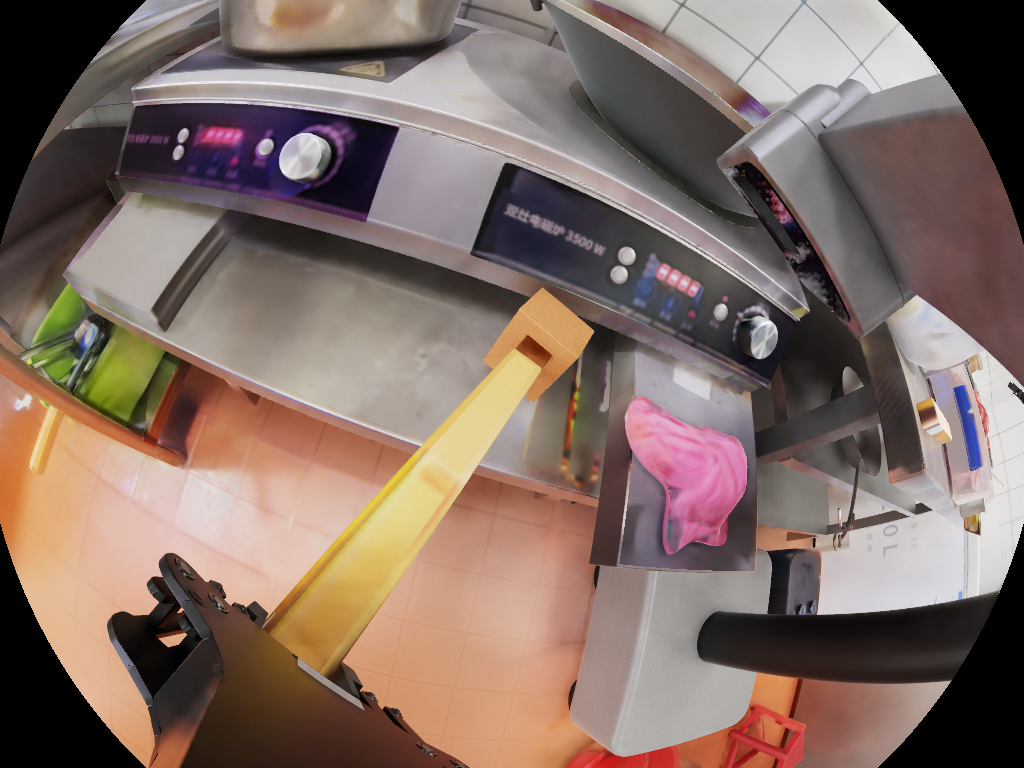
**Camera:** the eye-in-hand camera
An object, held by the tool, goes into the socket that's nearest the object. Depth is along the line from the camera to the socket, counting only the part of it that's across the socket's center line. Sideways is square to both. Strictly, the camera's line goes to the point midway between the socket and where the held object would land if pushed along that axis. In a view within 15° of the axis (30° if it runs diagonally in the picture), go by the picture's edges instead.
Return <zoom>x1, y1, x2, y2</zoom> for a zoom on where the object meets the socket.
<zoom>410, 290, 590, 470</zoom>
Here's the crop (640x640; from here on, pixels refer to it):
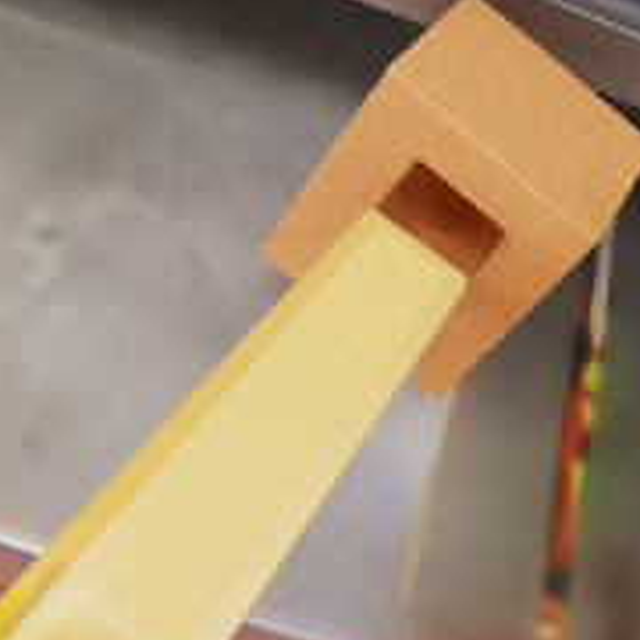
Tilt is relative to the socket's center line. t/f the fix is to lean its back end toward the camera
false
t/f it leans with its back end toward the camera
true
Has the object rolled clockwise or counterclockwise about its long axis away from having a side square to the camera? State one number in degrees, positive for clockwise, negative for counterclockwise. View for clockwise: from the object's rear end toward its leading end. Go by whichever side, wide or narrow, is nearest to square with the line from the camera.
-3.3
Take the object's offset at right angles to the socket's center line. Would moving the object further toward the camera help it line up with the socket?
No
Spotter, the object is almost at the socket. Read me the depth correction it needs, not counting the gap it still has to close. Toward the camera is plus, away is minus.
-1.6 mm
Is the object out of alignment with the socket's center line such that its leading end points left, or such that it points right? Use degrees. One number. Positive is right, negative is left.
-0.4
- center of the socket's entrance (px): (436, 231)
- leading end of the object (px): (395, 276)
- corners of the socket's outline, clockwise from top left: (415, 155), (516, 239), (456, 303), (361, 223)
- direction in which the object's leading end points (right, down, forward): [0.40, -0.52, 0.75]
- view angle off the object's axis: 38.4°
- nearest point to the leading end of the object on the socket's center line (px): (394, 283)
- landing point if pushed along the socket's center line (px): (437, 225)
